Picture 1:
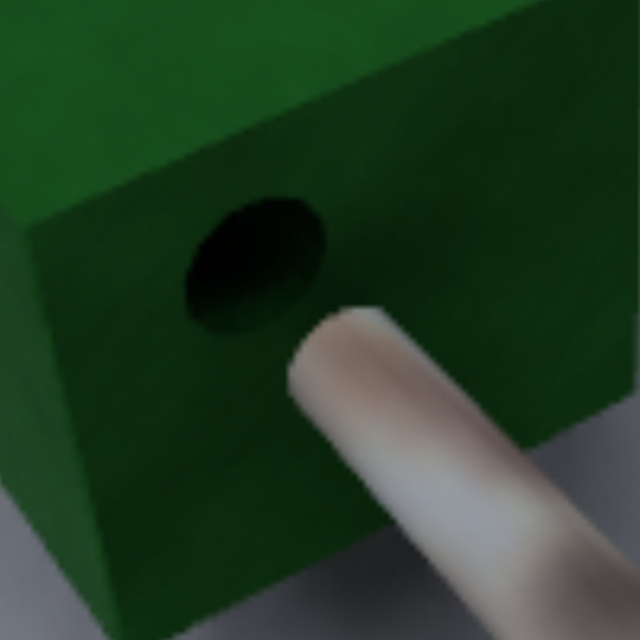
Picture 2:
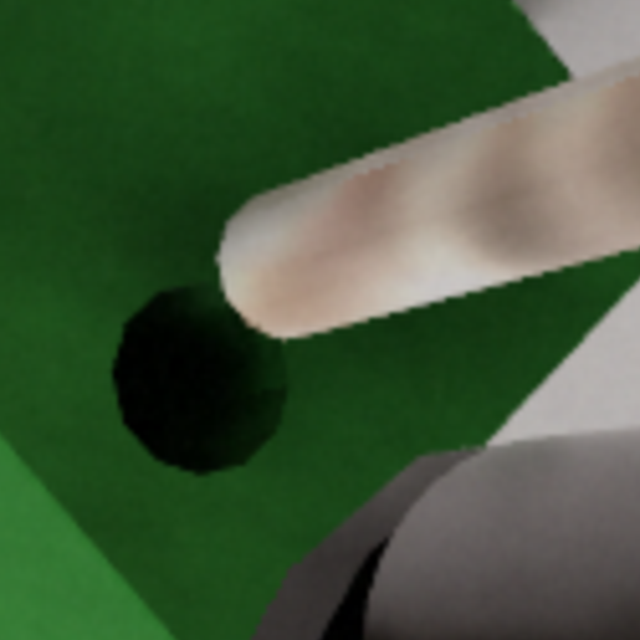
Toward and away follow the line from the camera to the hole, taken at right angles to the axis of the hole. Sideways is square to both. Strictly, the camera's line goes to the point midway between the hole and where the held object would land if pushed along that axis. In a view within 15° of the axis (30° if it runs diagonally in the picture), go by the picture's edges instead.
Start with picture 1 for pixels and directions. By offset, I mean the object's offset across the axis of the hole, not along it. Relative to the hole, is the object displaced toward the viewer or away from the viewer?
Away from the viewer
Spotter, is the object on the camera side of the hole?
No
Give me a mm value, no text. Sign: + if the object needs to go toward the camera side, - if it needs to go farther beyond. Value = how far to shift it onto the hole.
6.3
